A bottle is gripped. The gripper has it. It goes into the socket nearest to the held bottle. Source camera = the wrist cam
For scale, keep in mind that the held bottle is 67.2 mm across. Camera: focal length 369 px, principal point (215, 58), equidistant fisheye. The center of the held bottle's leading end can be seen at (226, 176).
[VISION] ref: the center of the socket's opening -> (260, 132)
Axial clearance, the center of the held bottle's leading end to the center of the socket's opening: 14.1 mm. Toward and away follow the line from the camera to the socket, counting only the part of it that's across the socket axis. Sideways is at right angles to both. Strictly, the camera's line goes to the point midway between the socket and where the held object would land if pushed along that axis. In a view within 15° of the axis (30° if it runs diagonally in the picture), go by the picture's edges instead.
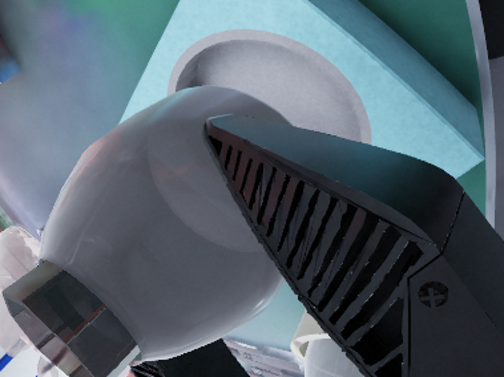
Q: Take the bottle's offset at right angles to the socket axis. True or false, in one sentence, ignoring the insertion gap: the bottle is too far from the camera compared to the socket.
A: True, it is too far from the camera.

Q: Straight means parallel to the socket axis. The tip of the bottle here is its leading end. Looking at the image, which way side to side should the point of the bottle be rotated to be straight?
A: Left

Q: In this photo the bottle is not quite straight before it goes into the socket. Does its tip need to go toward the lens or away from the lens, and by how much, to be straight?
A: Toward the lens, 11°

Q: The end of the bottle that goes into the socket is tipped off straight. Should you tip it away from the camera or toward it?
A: toward
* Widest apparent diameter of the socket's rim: 198 px
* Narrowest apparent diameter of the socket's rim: 148 px
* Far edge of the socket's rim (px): (227, 183)
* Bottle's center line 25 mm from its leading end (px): (187, 217)
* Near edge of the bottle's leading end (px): (274, 105)
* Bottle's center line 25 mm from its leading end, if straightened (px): (189, 230)
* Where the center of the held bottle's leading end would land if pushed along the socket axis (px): (243, 151)
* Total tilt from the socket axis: 13 deg
